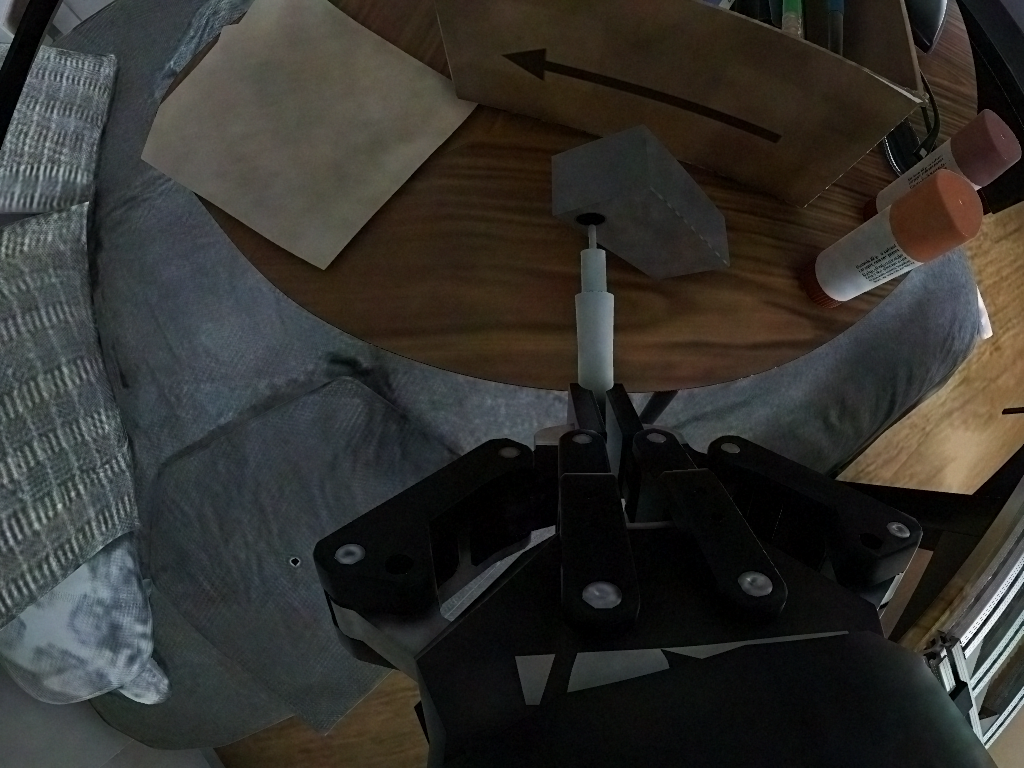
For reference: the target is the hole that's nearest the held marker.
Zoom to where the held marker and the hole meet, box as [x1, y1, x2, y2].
[540, 190, 650, 300]
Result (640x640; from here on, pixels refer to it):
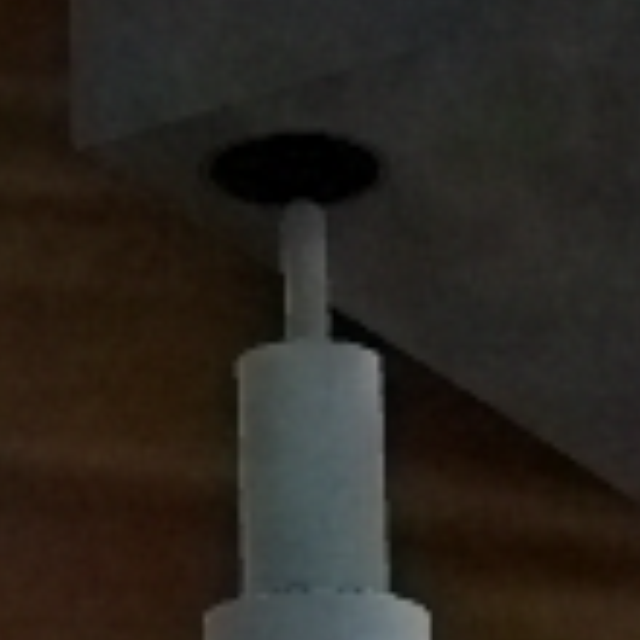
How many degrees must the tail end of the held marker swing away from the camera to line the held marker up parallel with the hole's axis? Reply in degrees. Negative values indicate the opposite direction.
-4.7
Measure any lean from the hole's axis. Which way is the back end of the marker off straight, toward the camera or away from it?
Away from the camera, by 4.7°.
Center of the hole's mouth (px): [294, 171]
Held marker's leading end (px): [302, 199]
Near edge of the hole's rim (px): [293, 133]
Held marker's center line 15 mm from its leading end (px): [311, 442]
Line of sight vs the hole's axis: 64.6 deg
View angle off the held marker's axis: 69.8 deg
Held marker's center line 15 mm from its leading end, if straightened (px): [310, 436]
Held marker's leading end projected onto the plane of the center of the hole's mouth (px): [301, 184]
